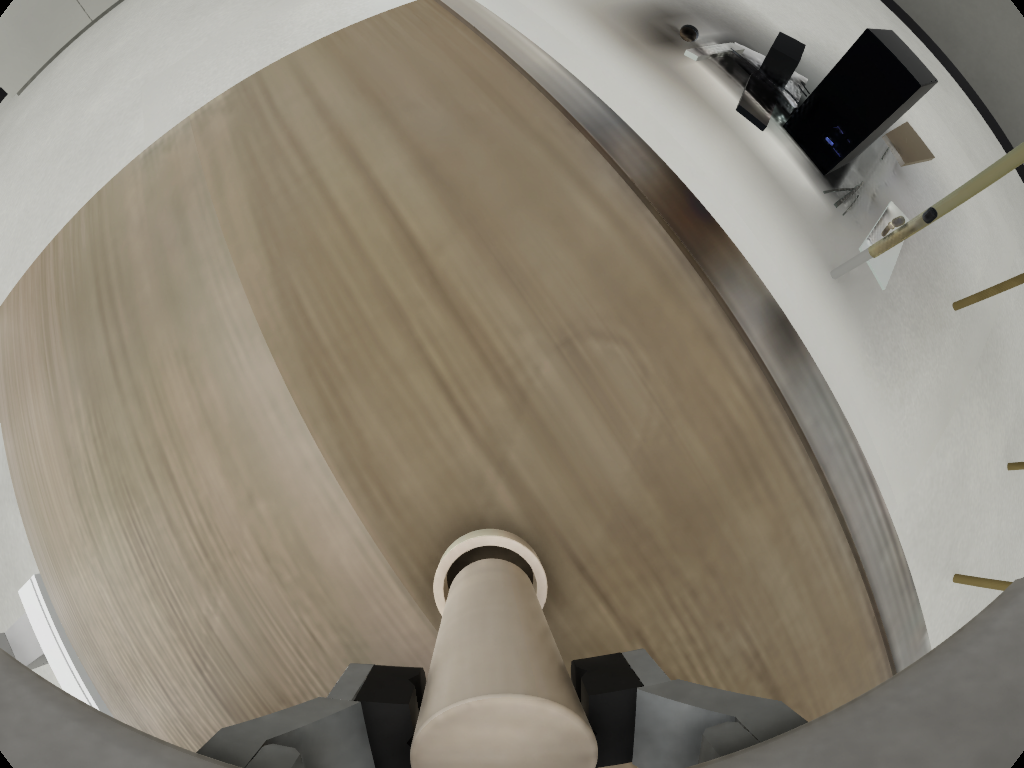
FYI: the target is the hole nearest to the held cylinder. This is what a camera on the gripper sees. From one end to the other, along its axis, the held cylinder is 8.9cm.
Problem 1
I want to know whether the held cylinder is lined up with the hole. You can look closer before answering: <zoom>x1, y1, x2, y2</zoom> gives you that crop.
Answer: <zoom>320, 438, 650, 768</zoom>
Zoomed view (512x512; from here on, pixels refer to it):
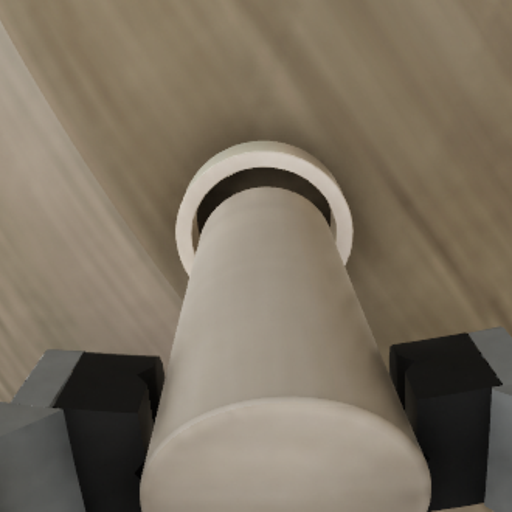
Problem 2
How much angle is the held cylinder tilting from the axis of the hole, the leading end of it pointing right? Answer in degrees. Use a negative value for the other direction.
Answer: 0
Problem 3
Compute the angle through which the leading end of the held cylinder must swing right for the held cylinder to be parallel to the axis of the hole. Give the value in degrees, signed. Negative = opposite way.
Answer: 0
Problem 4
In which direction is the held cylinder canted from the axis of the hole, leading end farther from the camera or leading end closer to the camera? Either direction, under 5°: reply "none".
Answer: none
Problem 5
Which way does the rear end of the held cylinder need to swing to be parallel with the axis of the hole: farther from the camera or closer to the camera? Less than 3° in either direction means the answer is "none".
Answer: none
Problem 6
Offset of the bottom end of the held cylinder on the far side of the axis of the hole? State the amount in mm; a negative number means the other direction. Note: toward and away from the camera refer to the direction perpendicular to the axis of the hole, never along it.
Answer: 1.7
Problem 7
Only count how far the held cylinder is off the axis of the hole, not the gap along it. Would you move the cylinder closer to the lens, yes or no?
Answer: Yes
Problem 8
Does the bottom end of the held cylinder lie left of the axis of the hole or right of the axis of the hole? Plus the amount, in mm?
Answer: right, 0.3 mm
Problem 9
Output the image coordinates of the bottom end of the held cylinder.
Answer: (265,248)
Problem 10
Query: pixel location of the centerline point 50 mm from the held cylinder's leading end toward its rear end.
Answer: (271,352)
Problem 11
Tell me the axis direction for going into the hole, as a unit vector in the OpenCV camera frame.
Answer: [-0.06, 0.17, 0.98]
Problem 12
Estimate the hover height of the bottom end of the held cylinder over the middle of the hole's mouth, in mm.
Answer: 4.1 mm
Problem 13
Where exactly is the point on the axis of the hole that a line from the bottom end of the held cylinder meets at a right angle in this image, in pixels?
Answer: (264,241)
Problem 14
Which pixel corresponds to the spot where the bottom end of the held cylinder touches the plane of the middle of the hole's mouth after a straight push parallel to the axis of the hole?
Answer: (265,243)
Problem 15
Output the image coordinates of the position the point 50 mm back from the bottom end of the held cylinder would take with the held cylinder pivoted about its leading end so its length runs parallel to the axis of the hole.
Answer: (270,349)
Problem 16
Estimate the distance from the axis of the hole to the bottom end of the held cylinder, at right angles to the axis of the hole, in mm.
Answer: 1.7 mm
